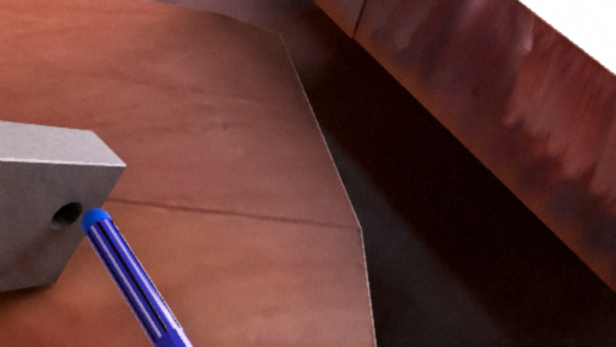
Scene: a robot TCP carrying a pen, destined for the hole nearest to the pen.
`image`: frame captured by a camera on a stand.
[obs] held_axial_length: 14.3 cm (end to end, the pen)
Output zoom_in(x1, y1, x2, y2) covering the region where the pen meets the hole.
zoom_in(20, 150, 200, 330)
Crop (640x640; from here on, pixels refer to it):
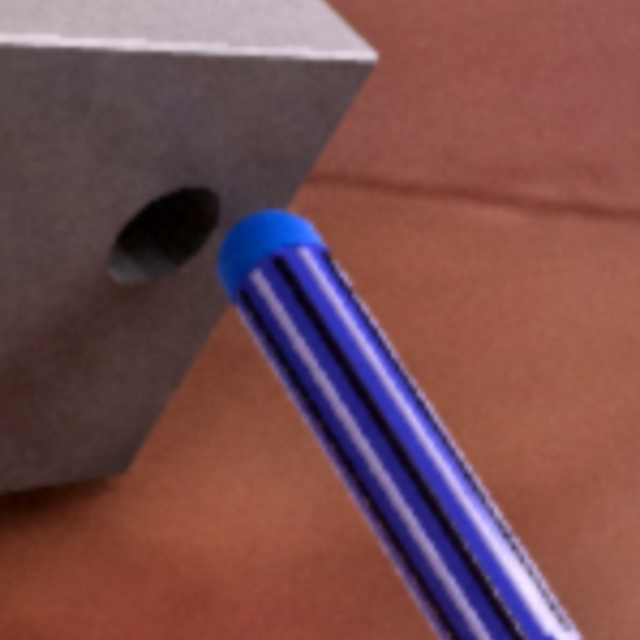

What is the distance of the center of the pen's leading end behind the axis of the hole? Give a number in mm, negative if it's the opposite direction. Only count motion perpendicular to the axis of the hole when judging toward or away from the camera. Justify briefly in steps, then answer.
Leading end at [255, 237], hole at [165, 235]
Gap along the axis ≈ 3.5 mm
Pushed straight in, it lands at [224, 204]
Its miss has a component of 14.3 px away from the viewer
Scale that way ≈ 8.39 px/mm
Offset = 14.3 / 8.39 = 1.7 mm
Answer: 1.7

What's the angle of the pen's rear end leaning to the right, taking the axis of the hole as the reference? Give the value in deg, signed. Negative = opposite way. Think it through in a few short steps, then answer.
Leading end at [255, 237]
20 mm back along its center line: [395, 458]
If it were straight, that would be at [444, 437]
The difference has a component of 49.9 px to the left
At about 16.76 px/mm, that's 49.9 / 16.76 = 3.0 mm
Its rear end leans asin(3.0 / 20) = 9° that way, so its leading end points to the right
Answer: -9

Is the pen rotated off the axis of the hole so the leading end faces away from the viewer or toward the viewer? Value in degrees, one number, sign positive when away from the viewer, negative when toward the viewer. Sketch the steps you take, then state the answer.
If it were straight, the pen would be seen about 58° from end-on
It's seen about 54° from end-on
Its rear end leans 58 - 54 = 4° toward the viewer, so its leading end points away from the viewer
Answer: 4
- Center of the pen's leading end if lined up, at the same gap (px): [196, 268]
